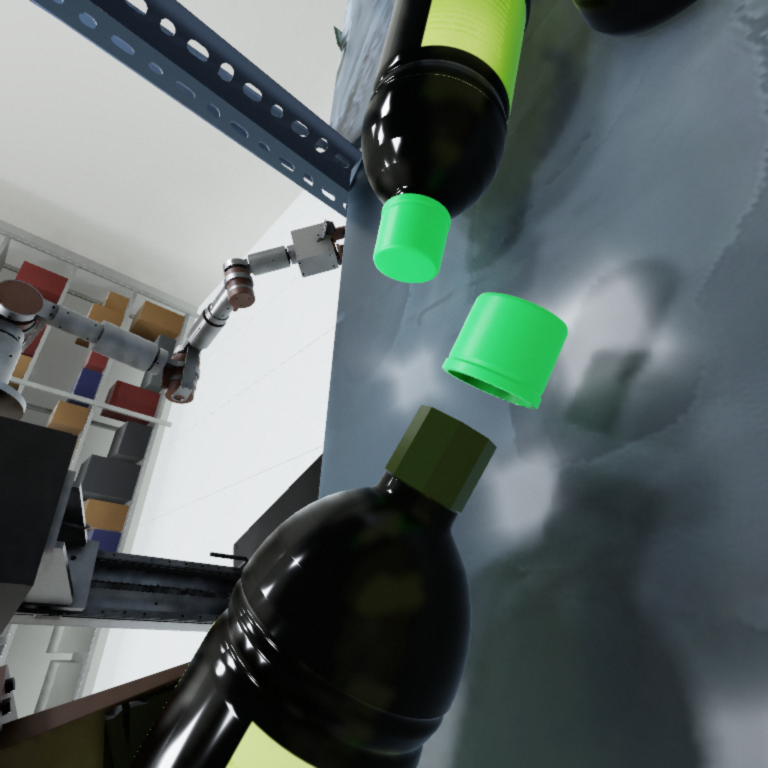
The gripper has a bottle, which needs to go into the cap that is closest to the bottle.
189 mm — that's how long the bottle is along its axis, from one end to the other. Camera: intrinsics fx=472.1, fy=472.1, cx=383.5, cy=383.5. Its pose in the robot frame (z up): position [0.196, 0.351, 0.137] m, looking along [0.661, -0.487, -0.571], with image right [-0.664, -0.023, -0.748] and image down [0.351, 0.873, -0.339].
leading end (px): [458, 425]
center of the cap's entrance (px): [488, 388]
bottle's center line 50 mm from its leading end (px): [373, 580]
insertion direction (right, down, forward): [0.42, -0.91, 0.02]
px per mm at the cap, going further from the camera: 0.3
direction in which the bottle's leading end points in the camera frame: [0.50, -0.86, 0.11]
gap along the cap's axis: 13.7 mm
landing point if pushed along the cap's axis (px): [478, 382]
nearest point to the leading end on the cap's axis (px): [468, 430]

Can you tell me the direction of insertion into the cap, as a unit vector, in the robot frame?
[-0.59, -0.81, -0.01]

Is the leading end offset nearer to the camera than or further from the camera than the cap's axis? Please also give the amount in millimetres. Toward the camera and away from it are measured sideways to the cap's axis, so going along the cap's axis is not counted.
Can't tell exactly from this view: somewhere between 12.0 mm nearer and 1.0 mm further. A closer look or another angle would help.

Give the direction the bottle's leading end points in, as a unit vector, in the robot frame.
[-0.56, -0.81, -0.14]

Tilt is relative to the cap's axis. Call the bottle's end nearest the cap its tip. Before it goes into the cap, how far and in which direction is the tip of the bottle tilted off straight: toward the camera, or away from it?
6° away from the camera

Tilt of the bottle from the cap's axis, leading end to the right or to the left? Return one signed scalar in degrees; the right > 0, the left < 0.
4

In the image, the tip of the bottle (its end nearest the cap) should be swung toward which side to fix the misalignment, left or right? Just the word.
left

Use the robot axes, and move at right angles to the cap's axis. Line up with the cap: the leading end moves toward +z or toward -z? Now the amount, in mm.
-z, 4.7 mm

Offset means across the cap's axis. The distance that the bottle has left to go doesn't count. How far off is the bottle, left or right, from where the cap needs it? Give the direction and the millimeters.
3.3 mm left

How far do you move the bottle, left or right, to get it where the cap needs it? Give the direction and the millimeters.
3.3 mm right

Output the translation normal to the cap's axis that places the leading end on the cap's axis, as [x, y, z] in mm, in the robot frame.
[0.0, 0.1, -4.7]
